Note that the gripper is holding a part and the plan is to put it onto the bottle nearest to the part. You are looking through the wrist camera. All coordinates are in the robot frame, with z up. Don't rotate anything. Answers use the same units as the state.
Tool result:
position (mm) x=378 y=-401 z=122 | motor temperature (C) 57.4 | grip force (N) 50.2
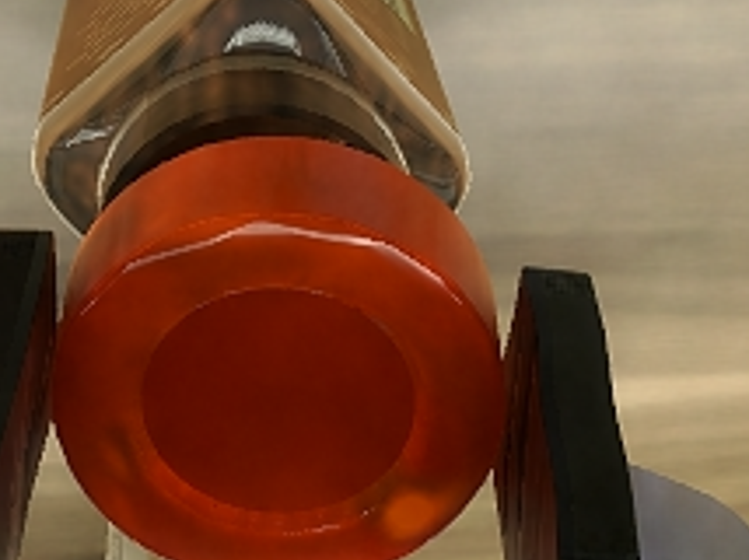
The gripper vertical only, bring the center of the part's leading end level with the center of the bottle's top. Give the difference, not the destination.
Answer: x=0 y=0 z=-20

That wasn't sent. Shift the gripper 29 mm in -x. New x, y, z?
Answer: x=349 y=-401 z=122
